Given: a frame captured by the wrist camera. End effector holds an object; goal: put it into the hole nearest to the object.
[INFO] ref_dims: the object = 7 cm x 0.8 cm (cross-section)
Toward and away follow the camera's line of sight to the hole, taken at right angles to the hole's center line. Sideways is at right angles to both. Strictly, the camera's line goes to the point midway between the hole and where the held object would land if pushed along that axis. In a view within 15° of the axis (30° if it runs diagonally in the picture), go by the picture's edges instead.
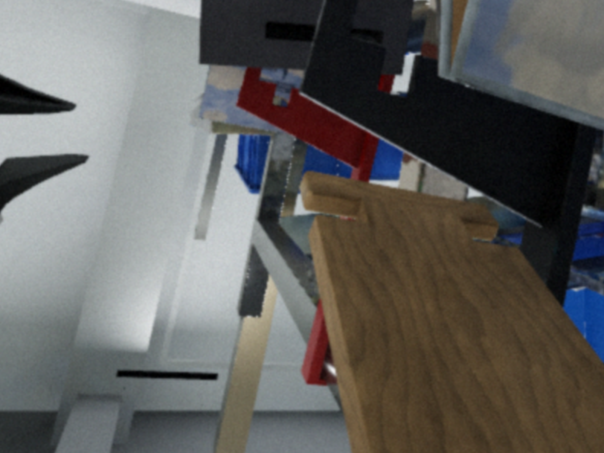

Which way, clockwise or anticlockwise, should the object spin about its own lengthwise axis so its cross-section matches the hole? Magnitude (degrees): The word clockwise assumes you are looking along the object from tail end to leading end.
anticlockwise, 12°

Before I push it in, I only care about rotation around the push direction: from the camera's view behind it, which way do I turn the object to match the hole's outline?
Counterclockwise

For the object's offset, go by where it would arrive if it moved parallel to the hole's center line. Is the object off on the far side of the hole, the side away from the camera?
Yes

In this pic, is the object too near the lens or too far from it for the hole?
Too far

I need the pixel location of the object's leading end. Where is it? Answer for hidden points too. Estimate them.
(398, 196)

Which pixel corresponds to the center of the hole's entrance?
(326, 34)

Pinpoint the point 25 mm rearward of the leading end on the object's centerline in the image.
(419, 239)

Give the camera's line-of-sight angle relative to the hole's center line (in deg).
18°

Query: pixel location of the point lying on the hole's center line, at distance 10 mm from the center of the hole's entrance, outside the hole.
(328, 39)

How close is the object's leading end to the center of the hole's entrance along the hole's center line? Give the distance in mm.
Unclear at this size: probably 144 to 179 mm. A closer look would settle it.

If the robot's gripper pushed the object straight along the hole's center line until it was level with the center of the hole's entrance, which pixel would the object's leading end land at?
(326, 50)

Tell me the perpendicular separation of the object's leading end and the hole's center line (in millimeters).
10 mm
